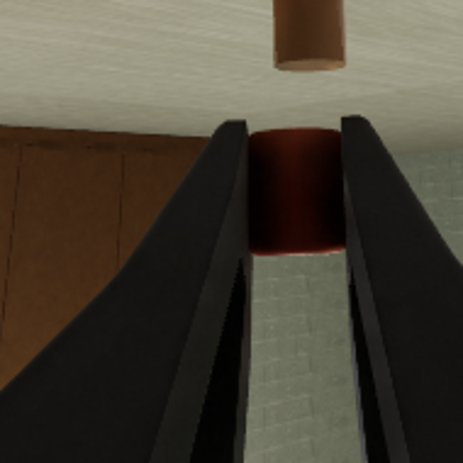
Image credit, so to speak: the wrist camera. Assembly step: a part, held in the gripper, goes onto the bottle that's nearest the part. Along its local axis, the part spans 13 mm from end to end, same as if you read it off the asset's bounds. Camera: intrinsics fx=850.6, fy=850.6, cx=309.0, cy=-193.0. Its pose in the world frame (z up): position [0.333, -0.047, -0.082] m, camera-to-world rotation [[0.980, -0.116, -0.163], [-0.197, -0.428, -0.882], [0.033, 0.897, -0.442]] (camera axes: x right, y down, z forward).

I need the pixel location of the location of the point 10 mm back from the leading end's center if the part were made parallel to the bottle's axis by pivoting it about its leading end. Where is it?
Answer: [296, 221]
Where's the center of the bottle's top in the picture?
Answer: [310, 66]
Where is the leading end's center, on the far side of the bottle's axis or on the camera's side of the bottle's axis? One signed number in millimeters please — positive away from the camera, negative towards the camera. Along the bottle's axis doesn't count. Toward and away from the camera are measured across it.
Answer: 1.7
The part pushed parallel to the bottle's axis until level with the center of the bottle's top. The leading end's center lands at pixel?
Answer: [293, 68]
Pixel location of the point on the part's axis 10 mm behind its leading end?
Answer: [296, 221]
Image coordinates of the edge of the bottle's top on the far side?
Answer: [310, 72]
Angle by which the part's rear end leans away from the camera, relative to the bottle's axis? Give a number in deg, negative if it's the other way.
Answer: 0
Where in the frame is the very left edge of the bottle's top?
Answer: [273, 67]
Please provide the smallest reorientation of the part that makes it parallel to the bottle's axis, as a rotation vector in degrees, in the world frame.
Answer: [0, 0, 0]
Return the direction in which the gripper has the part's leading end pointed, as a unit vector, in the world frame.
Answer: [0.00, -0.01, -1.00]
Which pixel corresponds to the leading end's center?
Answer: [294, 132]
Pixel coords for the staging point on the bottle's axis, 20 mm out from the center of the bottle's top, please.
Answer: [316, 243]
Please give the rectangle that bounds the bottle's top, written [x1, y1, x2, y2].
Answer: [273, 59, 347, 72]
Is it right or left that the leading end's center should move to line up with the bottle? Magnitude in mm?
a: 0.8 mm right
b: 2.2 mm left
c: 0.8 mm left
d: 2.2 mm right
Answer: d
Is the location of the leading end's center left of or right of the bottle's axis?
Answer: left
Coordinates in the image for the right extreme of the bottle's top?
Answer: [347, 64]
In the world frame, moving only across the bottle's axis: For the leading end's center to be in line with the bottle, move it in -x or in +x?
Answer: +x
